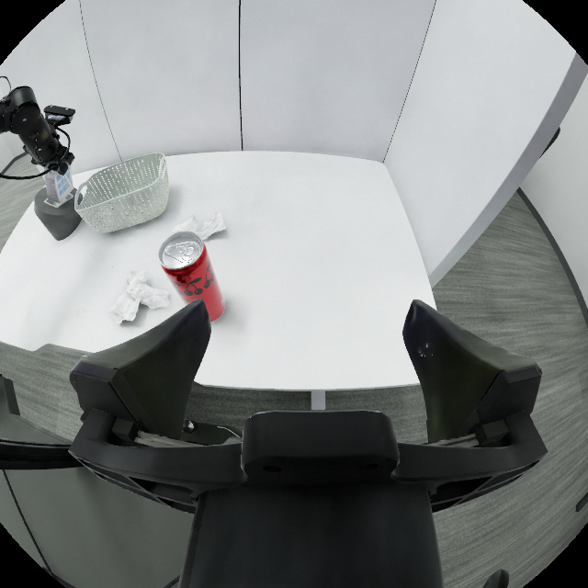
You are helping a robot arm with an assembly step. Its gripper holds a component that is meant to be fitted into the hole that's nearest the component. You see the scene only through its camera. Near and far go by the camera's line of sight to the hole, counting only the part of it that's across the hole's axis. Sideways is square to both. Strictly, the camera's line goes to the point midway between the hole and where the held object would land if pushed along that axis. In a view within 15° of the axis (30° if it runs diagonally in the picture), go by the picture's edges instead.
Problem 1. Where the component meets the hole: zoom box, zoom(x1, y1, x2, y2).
zoom(10, 140, 110, 240)
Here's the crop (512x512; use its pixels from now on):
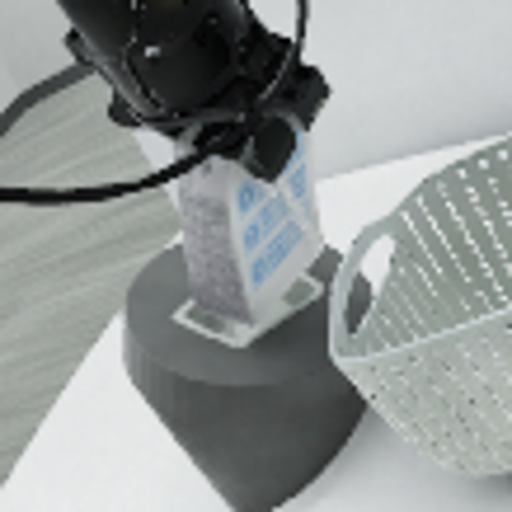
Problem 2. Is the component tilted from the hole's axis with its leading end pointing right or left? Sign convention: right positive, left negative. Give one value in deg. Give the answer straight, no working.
+14
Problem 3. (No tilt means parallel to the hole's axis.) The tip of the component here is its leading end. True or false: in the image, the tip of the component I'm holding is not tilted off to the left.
True
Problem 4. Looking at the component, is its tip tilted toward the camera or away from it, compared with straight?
away
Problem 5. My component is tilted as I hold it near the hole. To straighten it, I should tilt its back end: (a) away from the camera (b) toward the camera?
a
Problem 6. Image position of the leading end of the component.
(262, 279)
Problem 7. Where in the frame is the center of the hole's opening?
(250, 299)
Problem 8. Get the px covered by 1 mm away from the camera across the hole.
1.1
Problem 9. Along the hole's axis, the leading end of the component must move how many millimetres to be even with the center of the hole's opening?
Can't tell exactly from this far: roughly 0 to 41 mm. A closer look would settle it.
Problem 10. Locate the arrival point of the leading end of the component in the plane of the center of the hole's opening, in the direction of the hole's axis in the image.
(259, 300)
